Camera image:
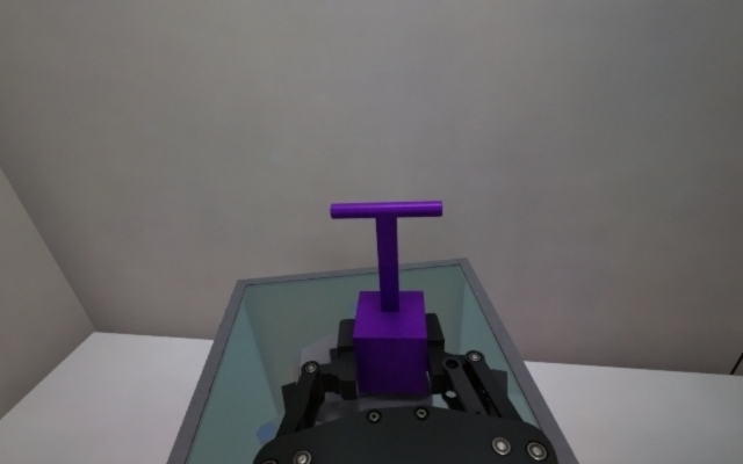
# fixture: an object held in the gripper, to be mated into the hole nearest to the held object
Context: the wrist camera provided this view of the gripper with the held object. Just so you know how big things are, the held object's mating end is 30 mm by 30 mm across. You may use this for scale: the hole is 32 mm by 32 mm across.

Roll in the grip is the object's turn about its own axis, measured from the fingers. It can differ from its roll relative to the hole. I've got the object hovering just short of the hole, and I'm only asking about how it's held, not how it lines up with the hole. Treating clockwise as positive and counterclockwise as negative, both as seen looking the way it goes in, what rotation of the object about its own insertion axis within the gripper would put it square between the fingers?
-6°
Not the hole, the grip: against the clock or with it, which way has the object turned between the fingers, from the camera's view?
with
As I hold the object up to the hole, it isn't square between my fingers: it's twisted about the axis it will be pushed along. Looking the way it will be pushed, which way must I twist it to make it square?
Counterclockwise
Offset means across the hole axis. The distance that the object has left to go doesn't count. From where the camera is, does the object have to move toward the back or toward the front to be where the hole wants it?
back
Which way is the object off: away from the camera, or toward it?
toward
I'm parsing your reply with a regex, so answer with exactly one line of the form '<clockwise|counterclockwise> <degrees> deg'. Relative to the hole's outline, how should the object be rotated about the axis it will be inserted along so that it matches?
counterclockwise 10 deg
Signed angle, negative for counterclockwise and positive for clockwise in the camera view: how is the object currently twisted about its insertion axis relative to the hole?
10°
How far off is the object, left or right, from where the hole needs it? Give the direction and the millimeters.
15 mm right
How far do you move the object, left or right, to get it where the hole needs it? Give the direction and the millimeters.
15 mm left
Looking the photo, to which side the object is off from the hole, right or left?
Right
